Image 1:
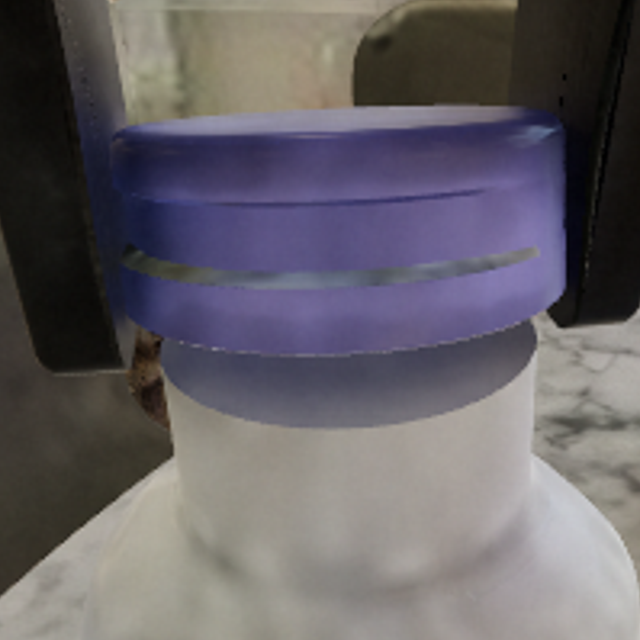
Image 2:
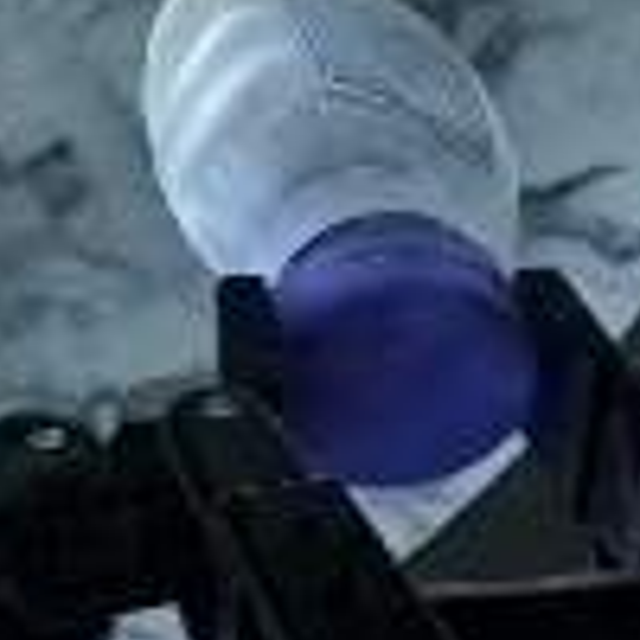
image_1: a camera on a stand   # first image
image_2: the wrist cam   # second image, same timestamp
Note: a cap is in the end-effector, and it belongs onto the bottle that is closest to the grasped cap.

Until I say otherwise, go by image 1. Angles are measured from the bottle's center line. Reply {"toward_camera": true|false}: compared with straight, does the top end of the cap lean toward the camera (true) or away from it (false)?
{"toward_camera": false}
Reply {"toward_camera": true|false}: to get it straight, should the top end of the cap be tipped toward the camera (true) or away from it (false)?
{"toward_camera": true}
